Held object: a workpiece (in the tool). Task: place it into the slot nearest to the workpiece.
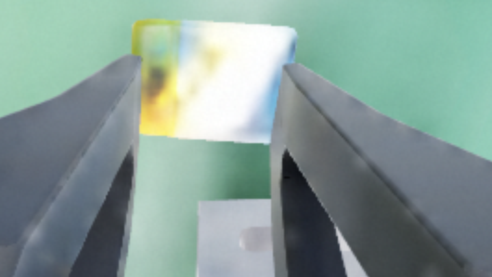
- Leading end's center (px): (204,136)
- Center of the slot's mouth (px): (306,237)
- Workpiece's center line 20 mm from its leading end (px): (213,35)
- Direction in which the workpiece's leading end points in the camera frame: [-0.03, 0.75, 0.66]
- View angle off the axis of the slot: 28 degrees
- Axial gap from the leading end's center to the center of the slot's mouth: 33.7 mm
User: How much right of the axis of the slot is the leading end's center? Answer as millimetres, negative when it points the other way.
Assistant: -15.9
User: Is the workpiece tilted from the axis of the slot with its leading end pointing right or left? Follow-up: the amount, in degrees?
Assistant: Left, 10 degrees
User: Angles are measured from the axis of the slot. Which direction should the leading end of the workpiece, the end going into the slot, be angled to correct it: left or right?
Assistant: right
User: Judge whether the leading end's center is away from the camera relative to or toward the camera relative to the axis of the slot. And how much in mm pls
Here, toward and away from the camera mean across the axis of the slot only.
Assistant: Away, 1.8 mm
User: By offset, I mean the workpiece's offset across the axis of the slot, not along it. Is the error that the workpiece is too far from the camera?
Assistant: Yes
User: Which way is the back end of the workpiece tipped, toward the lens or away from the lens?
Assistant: Away from the lens
